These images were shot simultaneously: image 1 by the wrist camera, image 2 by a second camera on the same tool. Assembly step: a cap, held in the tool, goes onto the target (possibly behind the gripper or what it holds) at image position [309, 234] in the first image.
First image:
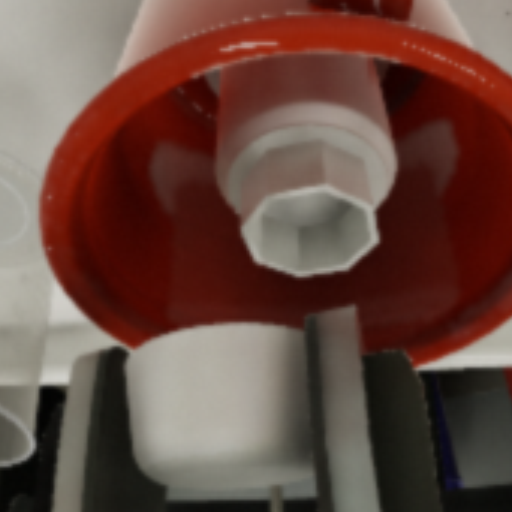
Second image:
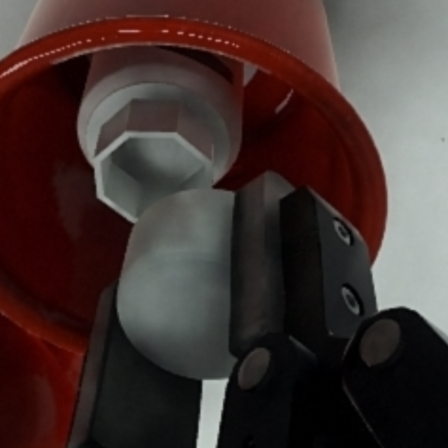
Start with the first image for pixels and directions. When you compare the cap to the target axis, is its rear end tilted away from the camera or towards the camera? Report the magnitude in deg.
Away, 8°
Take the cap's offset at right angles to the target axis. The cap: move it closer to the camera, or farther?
Farther
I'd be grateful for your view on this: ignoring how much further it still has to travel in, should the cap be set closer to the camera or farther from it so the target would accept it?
farther
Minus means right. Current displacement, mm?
14 mm
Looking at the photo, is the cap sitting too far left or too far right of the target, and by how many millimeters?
Too far left, 14 mm
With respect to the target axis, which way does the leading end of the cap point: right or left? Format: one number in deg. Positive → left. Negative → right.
4
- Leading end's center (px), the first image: (230, 367)
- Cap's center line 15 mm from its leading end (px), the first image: (236, 463)
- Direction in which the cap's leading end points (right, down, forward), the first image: [-0.07, -0.93, 0.37]
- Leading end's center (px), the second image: (215, 262)
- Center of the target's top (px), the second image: (154, 179)
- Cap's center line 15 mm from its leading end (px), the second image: (201, 318)
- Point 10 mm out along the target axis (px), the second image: (150, 209)
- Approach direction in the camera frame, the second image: [-0.02, -0.61, 0.79]
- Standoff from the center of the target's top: 29 mm
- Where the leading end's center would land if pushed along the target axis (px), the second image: (219, 165)
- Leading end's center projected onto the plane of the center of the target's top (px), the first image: (234, 223)
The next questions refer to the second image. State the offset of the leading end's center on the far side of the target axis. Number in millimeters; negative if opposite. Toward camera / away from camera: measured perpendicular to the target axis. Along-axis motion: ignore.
-5
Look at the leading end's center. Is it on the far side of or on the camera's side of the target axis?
Camera's side
